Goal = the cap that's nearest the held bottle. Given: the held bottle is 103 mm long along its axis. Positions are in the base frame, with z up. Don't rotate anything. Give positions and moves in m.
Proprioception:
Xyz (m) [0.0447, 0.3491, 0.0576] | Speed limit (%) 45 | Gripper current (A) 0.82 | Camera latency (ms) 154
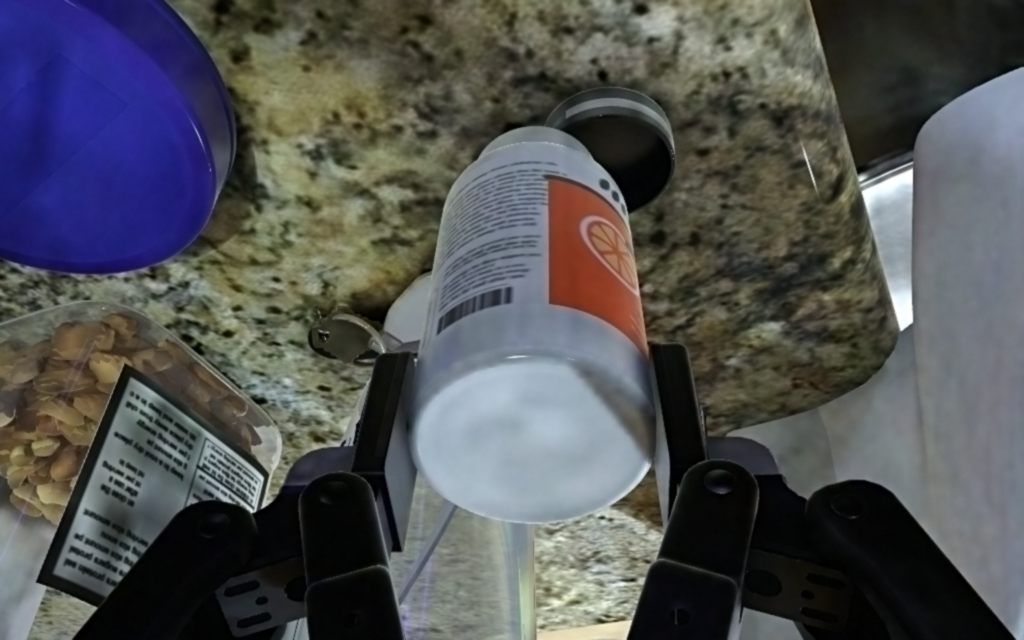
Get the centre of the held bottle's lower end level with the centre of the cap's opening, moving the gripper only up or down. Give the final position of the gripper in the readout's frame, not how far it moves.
[0.0447, 0.3491, 0.0509]
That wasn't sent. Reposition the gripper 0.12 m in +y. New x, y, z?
[0.0447, 0.4691, 0.0576]
